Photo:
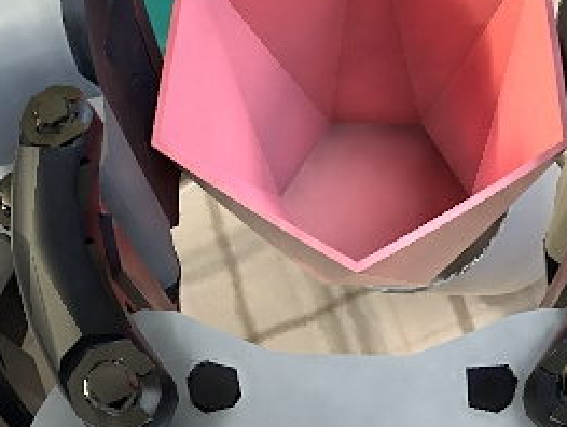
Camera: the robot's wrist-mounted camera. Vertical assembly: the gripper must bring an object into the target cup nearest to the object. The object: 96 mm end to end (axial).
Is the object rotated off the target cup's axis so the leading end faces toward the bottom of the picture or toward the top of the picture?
Down
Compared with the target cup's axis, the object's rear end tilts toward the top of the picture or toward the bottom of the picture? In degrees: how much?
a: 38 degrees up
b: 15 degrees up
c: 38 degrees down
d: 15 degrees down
b
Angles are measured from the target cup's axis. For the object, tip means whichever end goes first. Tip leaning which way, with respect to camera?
Away from the camera.
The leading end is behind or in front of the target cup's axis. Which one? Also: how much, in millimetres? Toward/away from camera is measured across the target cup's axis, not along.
In front, 5 mm
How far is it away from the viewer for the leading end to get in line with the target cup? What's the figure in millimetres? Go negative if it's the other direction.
+5
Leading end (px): x=375, y=201
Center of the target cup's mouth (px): x=402, y=175
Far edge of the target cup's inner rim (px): x=312, y=137
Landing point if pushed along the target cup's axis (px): x=401, y=211
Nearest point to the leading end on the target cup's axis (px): x=376, y=163
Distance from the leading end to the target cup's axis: 11 mm
